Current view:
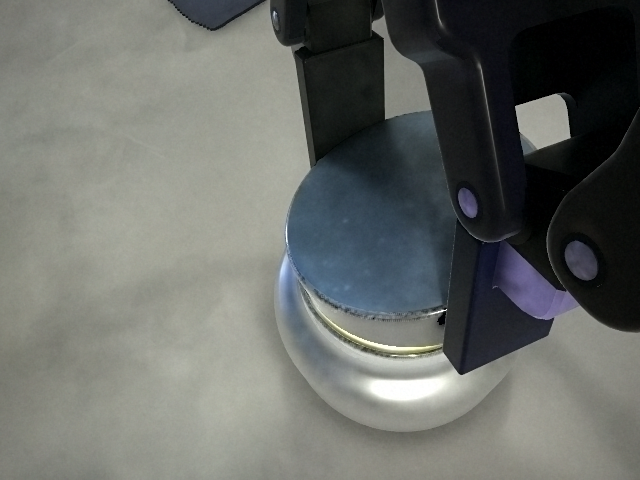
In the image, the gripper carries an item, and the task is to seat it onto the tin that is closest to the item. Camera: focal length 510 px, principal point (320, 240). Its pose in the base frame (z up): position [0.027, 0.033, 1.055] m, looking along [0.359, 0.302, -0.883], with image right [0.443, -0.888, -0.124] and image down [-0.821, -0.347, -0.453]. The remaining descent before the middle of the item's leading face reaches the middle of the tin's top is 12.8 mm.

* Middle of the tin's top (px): (399, 253)
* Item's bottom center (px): (418, 232)
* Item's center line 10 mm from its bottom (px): (409, 208)
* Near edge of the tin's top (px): (391, 358)
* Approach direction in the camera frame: [0.12, 0.45, 0.88]
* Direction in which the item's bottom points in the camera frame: [0.34, 0.59, 0.74]
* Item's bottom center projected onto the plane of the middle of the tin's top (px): (415, 254)

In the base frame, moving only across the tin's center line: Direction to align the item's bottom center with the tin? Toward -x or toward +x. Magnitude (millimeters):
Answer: -x, 1.4 mm

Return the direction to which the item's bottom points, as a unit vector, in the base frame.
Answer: [-0.07, -0.28, -0.96]

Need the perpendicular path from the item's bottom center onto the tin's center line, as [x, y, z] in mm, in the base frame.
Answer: [-1.4, 4.4, 0.0]

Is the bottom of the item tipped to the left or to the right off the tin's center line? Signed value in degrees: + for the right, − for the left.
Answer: 14

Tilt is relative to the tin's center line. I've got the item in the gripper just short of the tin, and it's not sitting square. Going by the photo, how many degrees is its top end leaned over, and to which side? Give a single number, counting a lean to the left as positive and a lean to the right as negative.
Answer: 14°

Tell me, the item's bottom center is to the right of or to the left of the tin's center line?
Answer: Right

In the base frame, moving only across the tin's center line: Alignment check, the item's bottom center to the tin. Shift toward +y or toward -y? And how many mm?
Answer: +y, 4.4 mm

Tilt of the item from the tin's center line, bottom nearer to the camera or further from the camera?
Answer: Nearer

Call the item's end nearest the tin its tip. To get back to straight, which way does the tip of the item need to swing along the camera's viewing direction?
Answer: Away from the camera
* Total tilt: 17°
